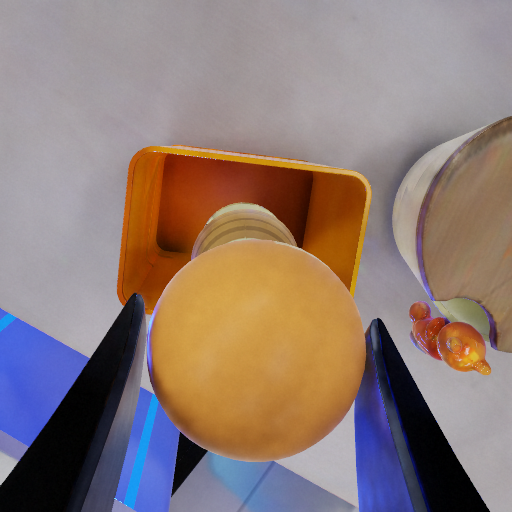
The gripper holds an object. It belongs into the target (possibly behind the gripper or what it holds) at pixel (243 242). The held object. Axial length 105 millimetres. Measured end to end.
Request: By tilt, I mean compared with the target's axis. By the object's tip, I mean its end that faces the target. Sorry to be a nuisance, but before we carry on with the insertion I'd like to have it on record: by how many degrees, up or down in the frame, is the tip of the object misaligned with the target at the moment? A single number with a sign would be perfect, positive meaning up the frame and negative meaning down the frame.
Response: +5°
